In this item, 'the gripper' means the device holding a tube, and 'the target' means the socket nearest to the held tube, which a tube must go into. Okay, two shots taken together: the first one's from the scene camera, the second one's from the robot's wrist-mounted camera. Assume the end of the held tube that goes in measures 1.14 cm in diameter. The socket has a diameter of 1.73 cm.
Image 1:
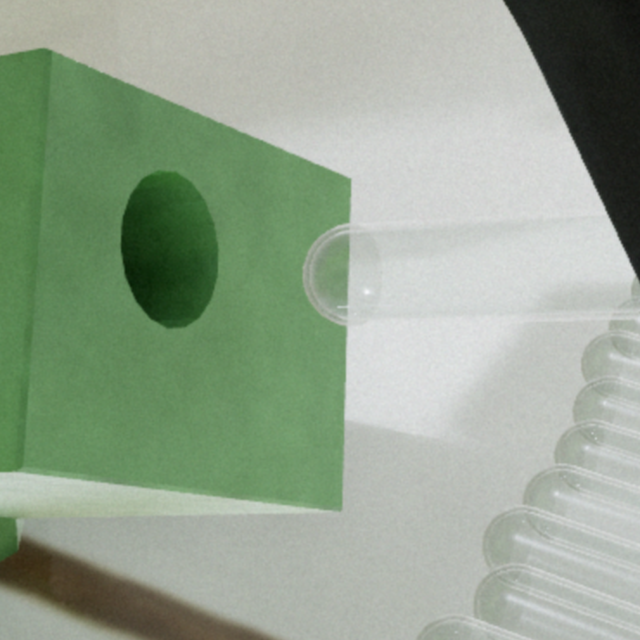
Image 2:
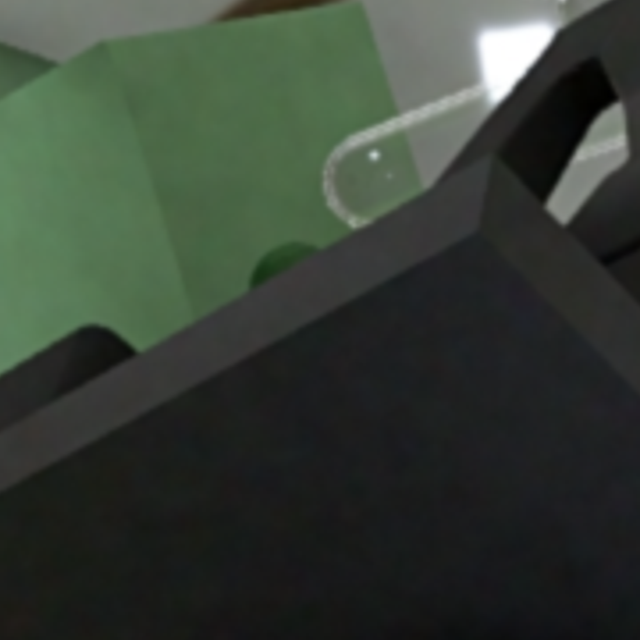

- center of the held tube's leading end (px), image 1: (311,276)
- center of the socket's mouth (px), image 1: (171,249)
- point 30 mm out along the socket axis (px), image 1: (411,223)
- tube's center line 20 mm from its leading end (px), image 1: (468,269)
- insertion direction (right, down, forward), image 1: [-0.87, 0.10, 0.48]
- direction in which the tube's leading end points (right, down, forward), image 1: [-0.86, 0.06, 0.51]
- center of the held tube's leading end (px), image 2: (340,193)
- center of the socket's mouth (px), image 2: (306,311)
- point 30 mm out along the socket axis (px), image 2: (471,251)
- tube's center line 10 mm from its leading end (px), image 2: (397,171)
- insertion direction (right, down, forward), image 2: [-0.65, 0.28, 0.70]
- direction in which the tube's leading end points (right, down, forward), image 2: [-0.69, 0.27, 0.67]
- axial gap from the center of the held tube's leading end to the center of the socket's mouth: 10.5 mm
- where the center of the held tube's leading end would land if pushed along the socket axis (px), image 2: (287,215)
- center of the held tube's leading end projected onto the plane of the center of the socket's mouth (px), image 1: (234,284)

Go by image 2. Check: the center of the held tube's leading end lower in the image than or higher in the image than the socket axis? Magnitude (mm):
11.7 mm higher

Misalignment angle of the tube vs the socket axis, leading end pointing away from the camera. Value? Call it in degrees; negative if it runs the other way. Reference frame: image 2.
-2.6

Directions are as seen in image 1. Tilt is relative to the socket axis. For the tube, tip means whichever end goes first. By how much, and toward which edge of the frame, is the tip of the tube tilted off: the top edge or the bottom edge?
2.4° toward the top edge

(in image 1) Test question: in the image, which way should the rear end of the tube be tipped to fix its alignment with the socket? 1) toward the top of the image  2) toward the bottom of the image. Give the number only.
1

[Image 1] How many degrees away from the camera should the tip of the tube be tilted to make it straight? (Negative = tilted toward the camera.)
-1.8°

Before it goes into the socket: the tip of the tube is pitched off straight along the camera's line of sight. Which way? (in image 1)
Away from the lens
